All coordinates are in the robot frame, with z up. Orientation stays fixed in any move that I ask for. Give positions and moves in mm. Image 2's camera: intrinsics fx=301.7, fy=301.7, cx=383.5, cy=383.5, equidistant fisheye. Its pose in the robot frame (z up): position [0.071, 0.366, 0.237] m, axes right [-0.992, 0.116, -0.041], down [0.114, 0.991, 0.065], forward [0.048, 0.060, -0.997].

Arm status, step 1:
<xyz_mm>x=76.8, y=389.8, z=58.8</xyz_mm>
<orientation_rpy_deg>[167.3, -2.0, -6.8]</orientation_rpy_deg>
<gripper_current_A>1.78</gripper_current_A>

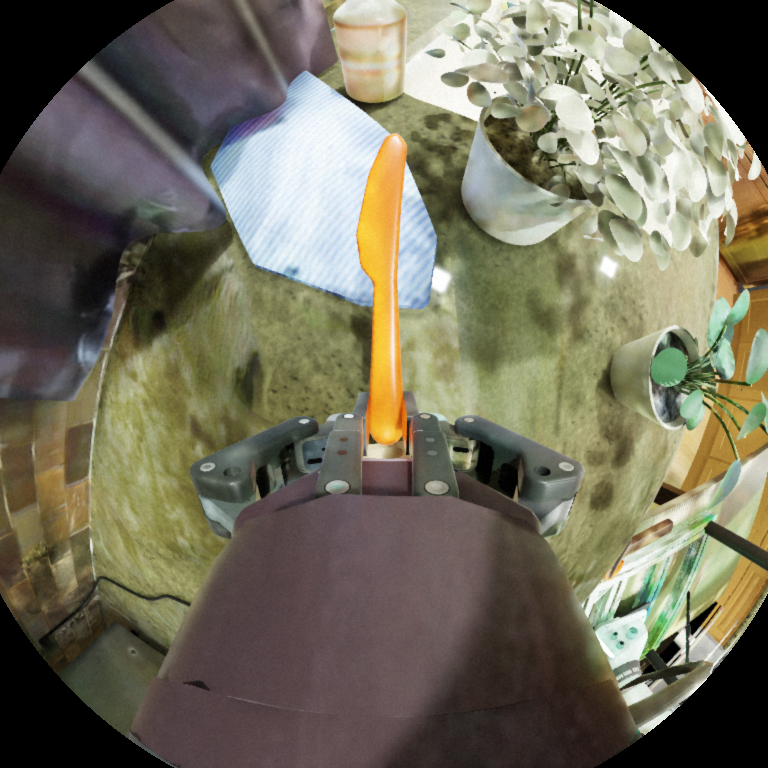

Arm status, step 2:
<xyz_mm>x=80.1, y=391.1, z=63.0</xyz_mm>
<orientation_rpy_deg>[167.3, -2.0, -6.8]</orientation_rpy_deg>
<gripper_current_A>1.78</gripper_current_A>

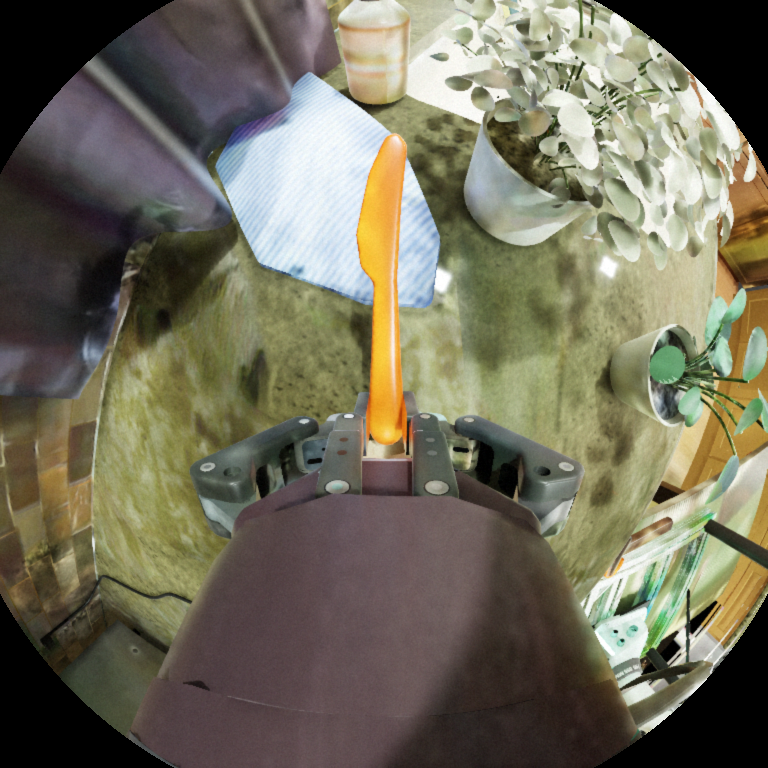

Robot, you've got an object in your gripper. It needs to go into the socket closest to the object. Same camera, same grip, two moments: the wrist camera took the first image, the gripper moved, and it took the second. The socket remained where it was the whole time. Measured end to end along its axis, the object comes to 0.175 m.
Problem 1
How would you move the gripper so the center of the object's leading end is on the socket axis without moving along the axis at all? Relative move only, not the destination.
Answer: x=-1.6, y=1.0, z=3.0
